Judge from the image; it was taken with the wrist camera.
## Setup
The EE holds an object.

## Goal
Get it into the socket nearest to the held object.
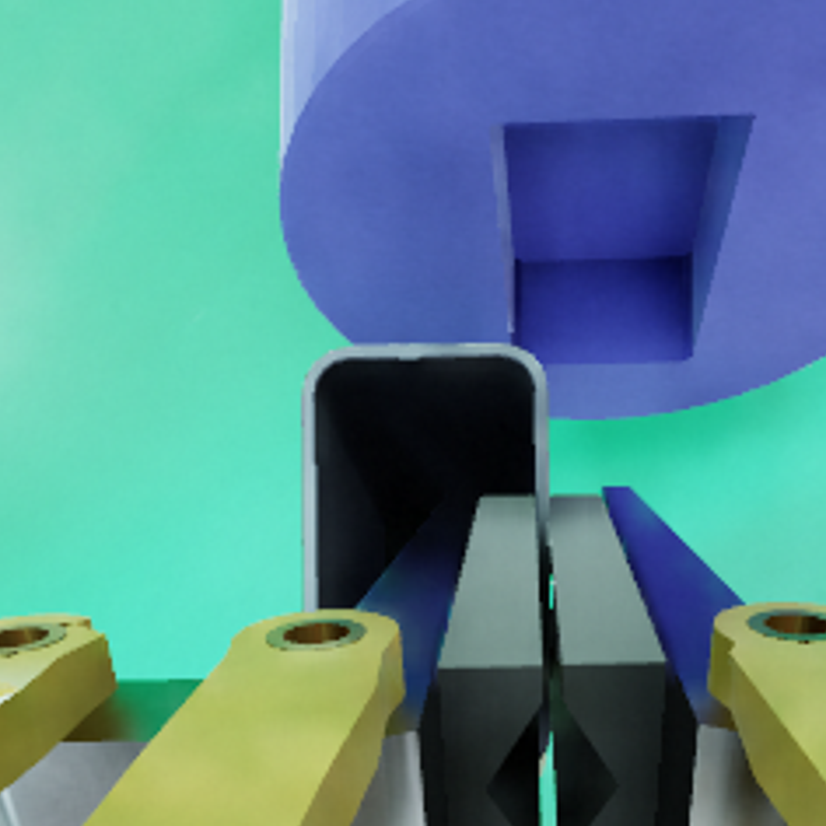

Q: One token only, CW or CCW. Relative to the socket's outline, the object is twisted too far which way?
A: CW
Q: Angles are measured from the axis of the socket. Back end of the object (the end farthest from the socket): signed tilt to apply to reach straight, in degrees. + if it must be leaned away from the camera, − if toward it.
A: -2°
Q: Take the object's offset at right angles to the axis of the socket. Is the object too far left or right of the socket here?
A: left
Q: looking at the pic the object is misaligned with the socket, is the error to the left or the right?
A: to the left
